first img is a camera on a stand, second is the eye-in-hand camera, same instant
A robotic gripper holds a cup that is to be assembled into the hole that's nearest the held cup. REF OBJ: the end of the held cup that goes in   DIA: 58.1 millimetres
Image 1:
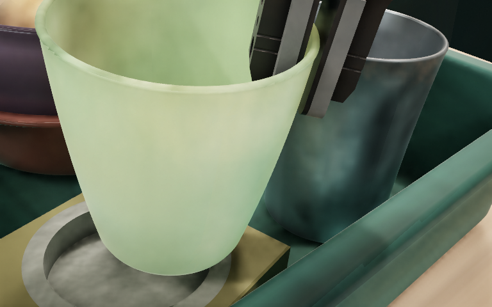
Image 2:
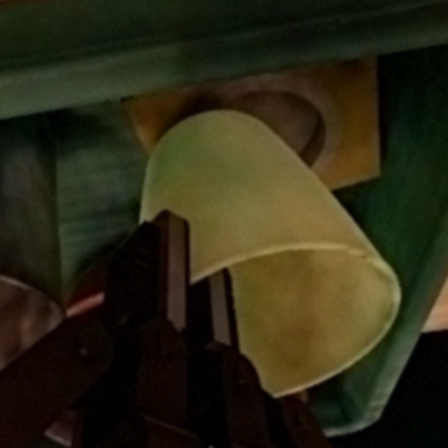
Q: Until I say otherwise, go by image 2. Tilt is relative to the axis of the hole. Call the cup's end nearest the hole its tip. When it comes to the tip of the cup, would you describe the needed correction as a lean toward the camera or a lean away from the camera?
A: Toward

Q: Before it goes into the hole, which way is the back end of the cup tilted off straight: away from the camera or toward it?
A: The back end is tilted 5° toward the camera.

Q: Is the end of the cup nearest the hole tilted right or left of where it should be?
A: left

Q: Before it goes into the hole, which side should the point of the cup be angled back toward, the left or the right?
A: It should be angled back toward the right.

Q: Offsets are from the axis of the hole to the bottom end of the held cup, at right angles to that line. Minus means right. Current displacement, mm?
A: 18.1 mm

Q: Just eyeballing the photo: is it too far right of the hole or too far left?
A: It's too far left.
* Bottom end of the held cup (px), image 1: (171, 222)
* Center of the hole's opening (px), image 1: (130, 252)
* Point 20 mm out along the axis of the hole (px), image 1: (129, 208)
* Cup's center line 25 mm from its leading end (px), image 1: (174, 171)
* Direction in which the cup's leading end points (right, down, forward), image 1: [-0.12, 0.79, 0.60]
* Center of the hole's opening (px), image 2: (254, 149)
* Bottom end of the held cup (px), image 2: (212, 164)
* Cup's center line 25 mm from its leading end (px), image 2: (226, 206)
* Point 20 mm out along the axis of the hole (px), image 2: (265, 184)
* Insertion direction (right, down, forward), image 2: [-0.12, -0.75, 0.65]
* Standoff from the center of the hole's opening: 4.7 mm
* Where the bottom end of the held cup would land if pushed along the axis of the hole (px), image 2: (210, 156)
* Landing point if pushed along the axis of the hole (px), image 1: (171, 232)

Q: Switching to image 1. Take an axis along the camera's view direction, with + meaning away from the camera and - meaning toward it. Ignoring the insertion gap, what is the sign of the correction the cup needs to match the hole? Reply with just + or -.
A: -

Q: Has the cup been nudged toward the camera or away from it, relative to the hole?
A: Away from it

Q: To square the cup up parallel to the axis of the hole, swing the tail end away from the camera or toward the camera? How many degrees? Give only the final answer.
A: Away, 6 deg
